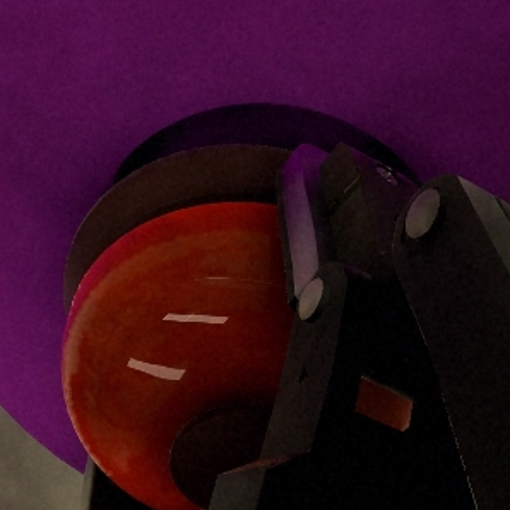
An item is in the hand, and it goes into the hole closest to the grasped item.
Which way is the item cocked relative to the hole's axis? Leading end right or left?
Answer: left
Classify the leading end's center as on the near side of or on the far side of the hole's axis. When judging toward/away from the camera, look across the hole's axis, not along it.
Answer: far side
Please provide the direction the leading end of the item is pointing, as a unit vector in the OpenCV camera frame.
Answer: [0.02, -0.60, 0.80]
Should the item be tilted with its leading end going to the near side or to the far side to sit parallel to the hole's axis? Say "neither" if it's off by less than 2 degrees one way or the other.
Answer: far side
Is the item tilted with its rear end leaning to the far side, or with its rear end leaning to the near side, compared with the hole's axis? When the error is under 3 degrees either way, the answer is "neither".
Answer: far side
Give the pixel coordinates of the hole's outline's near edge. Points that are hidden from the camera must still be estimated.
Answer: (305, 107)
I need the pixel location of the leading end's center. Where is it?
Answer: (246, 306)
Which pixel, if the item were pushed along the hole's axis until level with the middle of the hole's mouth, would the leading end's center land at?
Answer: (249, 296)
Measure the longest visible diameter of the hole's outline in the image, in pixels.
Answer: 365
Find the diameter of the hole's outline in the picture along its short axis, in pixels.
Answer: 316
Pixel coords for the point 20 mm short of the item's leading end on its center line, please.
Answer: (241, 371)
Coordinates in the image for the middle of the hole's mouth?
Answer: (266, 282)
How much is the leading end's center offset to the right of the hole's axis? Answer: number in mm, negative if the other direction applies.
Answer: -3
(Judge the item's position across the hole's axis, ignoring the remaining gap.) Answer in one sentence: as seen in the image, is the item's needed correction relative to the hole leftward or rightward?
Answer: Its needed correction is rightward.
